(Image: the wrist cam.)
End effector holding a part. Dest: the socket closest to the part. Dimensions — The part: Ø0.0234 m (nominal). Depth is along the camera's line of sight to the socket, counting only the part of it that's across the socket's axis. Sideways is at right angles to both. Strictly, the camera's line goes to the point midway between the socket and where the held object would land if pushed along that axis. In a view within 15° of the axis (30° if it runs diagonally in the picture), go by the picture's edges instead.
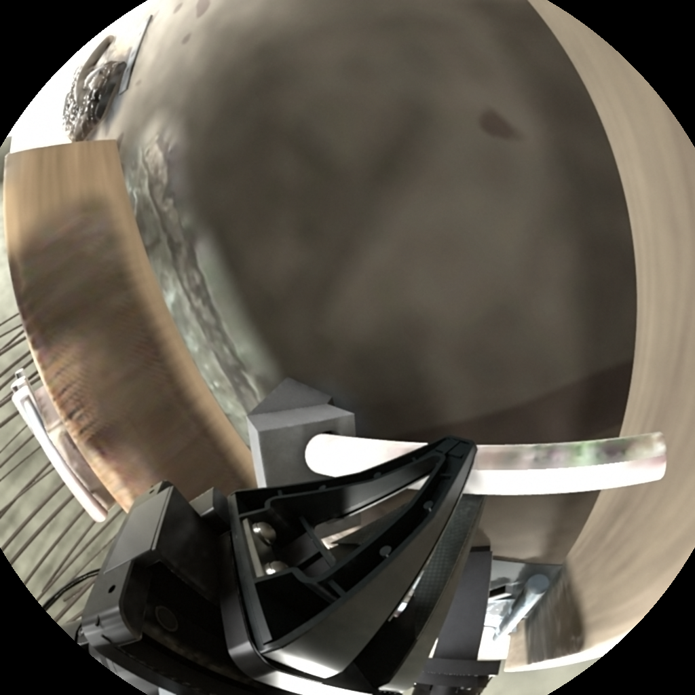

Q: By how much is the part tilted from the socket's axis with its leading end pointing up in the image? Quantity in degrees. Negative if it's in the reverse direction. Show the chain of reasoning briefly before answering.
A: Leading end at [322, 453]
50 mm back along its center line: [384, 462]
If it were straight, that would be at [369, 487]
The difference has a component of 29.1 px up in the image
At about 2.23 px/mm, that's 29.1 / 2.23 = 13.0 mm
Its rear end leans asin(13.0 / 50) = 15° that way, so its leading end points down in the image
Answer: -15
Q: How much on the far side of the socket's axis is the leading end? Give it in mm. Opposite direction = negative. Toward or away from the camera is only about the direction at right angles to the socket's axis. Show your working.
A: Leading end at [322, 453], socket at [329, 451]
Gap along the axis ≈ 3.0 mm
Pushed straight in, it lands at [320, 452]
Its miss has a component of 6.8 px toward the camera
Scale that way ≈ 1.43 px/mm
Offset = 6.8 / 1.43 = 4.8 mm
Answer: -4.8
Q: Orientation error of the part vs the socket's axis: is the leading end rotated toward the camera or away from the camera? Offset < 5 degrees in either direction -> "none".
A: none
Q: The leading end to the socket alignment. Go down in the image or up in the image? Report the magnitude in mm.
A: up, 3.7 mm
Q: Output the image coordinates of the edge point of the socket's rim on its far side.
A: [343, 461]
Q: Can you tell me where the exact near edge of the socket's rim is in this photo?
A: [313, 439]
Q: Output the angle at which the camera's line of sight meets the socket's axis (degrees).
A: 32 degrees
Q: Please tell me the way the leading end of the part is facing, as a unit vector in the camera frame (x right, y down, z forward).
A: [-0.63, 0.21, 0.75]
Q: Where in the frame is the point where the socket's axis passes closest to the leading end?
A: [331, 452]
